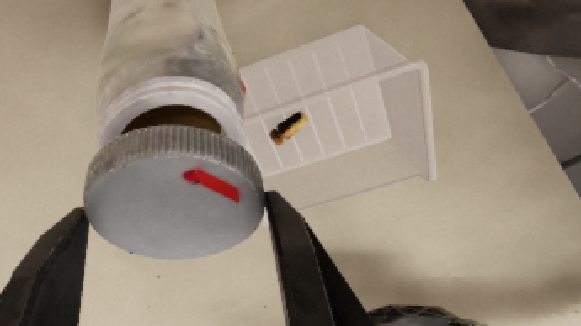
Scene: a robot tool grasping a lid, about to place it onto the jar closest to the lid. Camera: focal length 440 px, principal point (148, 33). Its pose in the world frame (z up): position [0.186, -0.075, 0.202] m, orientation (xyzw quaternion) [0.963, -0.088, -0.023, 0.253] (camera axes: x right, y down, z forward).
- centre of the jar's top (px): (171, 150)
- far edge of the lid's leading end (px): (176, 233)
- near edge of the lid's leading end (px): (168, 124)
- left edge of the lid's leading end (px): (87, 185)
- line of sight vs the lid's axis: 54°
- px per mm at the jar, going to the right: 3.3
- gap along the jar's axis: 8.4 mm
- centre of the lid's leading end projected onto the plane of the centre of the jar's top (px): (171, 163)
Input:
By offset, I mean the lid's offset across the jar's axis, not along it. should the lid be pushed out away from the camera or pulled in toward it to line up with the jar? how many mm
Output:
pulled in toward the camera, 5.5 mm
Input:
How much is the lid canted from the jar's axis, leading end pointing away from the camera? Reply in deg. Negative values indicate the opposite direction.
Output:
-5
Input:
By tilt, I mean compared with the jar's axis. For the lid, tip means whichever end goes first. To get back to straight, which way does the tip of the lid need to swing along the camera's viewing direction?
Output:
Away from the camera
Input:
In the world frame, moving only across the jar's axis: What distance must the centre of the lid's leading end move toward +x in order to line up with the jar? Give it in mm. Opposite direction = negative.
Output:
0.7
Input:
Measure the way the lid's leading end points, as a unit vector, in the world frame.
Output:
[0.06, 0.09, -0.99]
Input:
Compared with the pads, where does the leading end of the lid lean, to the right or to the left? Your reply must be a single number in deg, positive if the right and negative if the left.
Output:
-1
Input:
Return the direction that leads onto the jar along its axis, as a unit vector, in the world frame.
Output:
[0.00, 0.00, -1.00]
